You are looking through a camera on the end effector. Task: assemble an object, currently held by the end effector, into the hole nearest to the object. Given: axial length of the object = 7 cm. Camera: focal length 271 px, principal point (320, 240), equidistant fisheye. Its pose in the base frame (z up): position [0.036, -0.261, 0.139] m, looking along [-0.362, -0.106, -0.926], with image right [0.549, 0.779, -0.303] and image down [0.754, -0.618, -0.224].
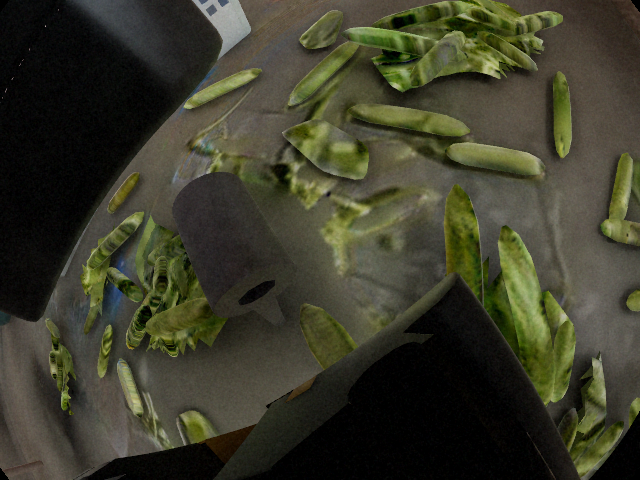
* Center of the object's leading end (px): (302, 304)
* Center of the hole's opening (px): (257, 293)
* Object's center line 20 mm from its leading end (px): (337, 354)
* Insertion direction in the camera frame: [-0.55, -0.75, 0.36]
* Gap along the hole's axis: 9.6 mm
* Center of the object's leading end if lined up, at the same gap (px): (271, 318)
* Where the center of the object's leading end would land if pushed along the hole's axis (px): (287, 281)
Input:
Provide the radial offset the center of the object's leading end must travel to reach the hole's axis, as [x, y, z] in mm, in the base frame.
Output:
[0.0, -7.7, 9.7]
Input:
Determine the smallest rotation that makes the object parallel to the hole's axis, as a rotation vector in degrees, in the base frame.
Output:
[0, -1, -1]
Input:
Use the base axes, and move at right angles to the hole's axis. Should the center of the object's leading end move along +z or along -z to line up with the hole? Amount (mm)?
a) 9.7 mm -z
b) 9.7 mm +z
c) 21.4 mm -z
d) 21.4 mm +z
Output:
b
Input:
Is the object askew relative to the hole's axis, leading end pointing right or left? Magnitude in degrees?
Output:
Left, 1°
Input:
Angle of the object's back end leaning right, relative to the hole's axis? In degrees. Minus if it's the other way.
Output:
1
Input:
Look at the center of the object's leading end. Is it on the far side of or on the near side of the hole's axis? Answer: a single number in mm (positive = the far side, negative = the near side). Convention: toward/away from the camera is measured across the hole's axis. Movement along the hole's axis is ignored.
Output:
6.3
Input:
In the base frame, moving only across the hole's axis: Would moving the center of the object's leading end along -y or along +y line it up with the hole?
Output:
-y
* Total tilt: 2°
